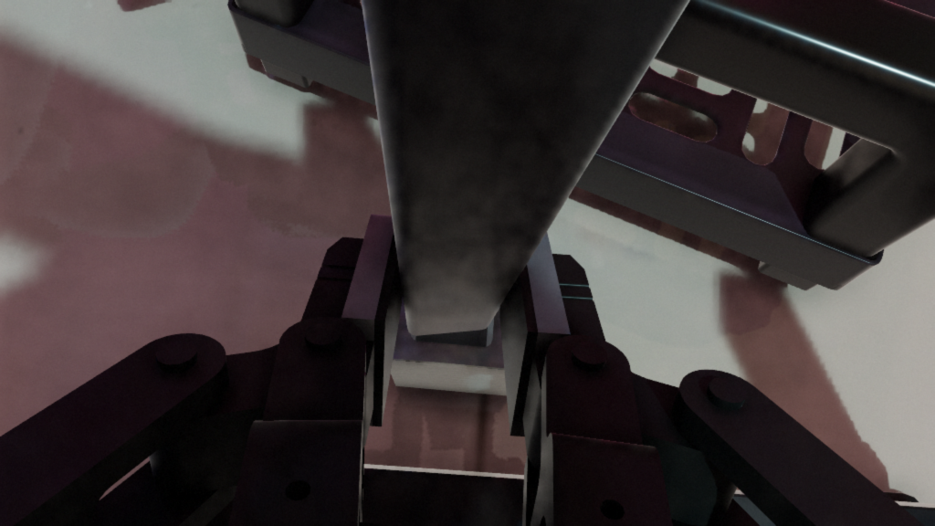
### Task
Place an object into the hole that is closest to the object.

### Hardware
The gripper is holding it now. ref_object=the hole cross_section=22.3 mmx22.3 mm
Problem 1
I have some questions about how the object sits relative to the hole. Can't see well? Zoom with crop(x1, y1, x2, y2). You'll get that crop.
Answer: crop(310, 70, 640, 400)
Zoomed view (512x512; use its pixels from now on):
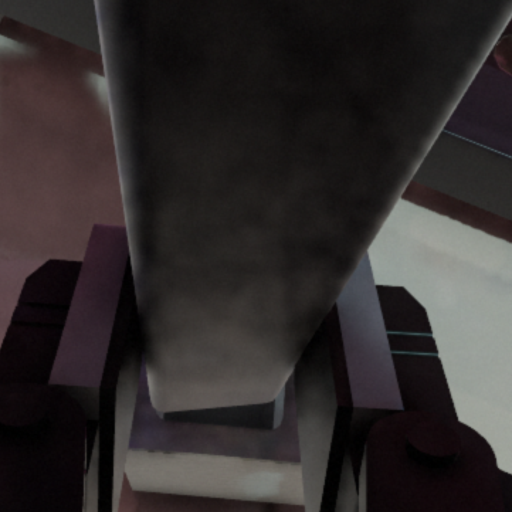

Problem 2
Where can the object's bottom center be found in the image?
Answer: x=210, y=345

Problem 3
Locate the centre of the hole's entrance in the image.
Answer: x=223, y=363

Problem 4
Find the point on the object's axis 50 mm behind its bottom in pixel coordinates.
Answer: x=223, y=264

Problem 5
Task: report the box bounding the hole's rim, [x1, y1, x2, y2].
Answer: [153, 298, 290, 431]

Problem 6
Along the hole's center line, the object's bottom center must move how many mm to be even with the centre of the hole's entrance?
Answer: Can't tell exactly from nearly end-on: about 0 to 13 mm. A look from the side would help.

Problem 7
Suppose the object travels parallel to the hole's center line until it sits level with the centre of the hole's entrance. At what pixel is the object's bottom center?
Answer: x=209, y=361

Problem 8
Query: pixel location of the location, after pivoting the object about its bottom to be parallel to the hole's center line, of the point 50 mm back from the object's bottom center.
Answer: x=214, y=233

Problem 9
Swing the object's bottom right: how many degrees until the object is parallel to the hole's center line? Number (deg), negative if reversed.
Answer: 1.3

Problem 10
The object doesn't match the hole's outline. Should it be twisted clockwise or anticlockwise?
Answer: clockwise

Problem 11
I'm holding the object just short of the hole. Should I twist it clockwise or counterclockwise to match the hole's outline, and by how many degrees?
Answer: Clockwise, 10.7 degrees.

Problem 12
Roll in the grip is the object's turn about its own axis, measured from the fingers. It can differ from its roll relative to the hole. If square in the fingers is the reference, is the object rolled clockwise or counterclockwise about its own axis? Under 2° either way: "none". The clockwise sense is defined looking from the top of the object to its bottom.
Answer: counterclockwise

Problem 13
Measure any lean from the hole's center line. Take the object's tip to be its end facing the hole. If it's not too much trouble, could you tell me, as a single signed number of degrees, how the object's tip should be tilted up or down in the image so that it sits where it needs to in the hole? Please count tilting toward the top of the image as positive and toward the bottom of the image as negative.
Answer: -4.5°

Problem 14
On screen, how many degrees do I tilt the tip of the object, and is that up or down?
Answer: 4.5°, down

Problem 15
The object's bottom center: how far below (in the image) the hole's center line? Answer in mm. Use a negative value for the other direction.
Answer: -0.4

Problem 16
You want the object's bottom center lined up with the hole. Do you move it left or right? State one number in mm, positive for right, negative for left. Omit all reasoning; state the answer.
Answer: 2.5

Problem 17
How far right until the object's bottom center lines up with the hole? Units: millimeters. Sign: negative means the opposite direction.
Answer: 2.5
